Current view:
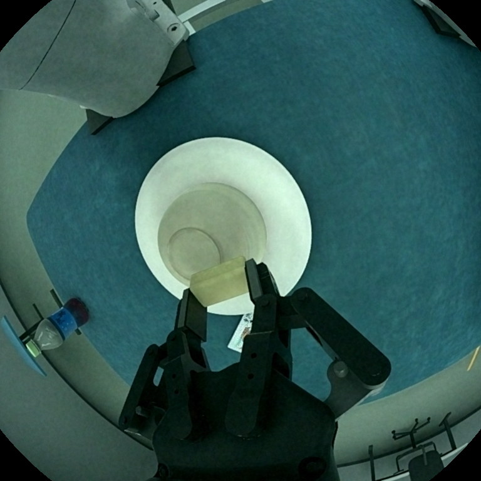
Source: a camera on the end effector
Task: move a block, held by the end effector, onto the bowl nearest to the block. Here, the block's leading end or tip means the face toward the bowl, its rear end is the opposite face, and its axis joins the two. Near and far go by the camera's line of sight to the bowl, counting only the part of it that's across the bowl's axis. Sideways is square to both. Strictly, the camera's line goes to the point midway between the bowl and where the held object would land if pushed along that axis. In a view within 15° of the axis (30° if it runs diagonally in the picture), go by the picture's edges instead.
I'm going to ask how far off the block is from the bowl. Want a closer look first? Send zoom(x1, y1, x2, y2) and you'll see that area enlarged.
zoom(130, 170, 380, 420)
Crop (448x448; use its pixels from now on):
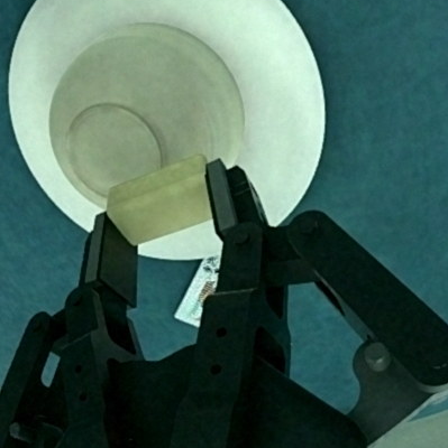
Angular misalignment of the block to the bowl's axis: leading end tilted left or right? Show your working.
Leading end at [164, 188]
10 mm back along its center line: [166, 206]
If it were straight, that would be at [157, 200]
The difference has a component of 10.6 px right
At about 2.55 px/mm, that's 10.6 / 2.55 = 4.2 mm
Its rear end leans asin(4.2 / 10) = 25° that way, so its leading end points left
=> left
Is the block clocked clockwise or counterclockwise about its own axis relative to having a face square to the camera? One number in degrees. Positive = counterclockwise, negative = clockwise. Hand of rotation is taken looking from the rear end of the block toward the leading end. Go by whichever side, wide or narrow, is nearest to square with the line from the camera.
21
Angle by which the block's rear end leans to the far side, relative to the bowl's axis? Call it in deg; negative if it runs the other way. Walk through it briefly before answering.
Leading end at [164, 188]
10 mm back along its center line: [166, 206]
If it were straight, that would be at [157, 200]
The difference has a component of 0.3 px to the far side
At about 2.11 px/mm, that's 0.3 / 2.11 = 0.1 mm
Its rear end leans asin(0.1 / 10) = 1° that way, so its leading end points to the near side
=> 1
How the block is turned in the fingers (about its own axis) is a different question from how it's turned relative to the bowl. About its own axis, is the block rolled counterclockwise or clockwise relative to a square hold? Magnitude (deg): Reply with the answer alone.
clockwise, 6 degrees
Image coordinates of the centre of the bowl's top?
[111, 155]
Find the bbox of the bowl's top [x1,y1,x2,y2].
[66, 104, 161, 200]
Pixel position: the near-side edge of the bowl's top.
[139, 117]
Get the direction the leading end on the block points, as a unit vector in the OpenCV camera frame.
[-0.13, -0.56, 0.82]
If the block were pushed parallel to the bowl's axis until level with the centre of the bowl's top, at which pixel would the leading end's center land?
[175, 169]
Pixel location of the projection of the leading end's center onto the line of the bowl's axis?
[94, 172]
